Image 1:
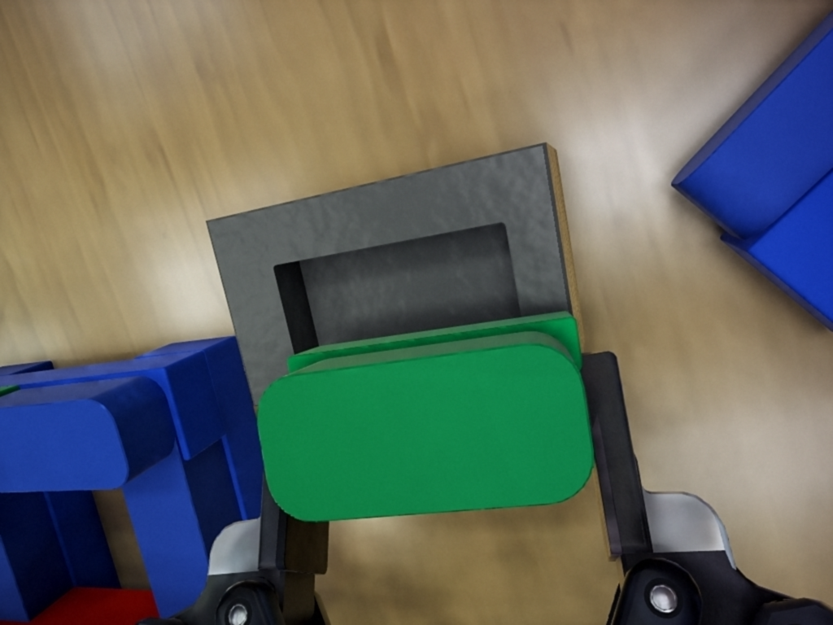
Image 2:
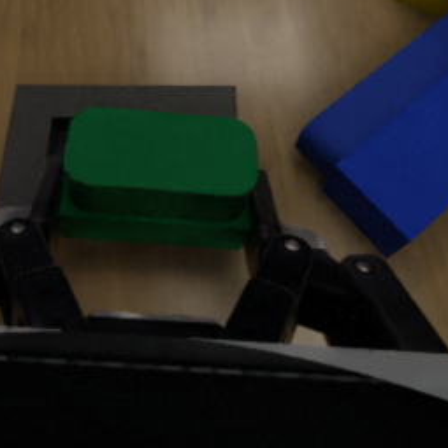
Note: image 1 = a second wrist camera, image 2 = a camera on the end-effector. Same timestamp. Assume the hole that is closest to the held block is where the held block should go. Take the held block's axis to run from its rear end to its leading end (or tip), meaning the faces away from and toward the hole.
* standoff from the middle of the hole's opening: 8.3 mm
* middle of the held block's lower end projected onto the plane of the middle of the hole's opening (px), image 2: (155, 208)
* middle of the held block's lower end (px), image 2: (153, 202)
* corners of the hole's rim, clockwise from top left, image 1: (272, 265), (504, 221), (527, 353), (300, 378)
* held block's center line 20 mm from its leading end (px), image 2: (157, 177)
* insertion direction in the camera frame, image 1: [0.29, -0.22, 0.93]
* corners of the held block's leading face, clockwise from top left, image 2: (73, 158), (237, 170), (241, 250), (60, 237)
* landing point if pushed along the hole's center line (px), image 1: (454, 380)
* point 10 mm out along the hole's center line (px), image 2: (123, 145)
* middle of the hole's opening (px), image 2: (126, 155)
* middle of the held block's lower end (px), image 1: (446, 391)
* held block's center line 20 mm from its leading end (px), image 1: (433, 411)
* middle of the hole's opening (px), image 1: (393, 307)
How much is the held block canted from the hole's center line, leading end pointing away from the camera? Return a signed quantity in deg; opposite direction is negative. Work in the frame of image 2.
-5
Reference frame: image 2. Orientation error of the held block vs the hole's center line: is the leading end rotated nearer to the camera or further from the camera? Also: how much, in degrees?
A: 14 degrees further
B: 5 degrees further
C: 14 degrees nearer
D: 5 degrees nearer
D
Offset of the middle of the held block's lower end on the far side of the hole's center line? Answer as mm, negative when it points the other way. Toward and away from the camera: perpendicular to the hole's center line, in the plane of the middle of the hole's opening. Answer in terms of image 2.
-24.3
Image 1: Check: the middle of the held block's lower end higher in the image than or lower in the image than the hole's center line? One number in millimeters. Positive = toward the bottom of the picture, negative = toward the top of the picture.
18.4
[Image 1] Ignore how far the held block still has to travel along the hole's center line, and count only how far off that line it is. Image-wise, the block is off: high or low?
Low
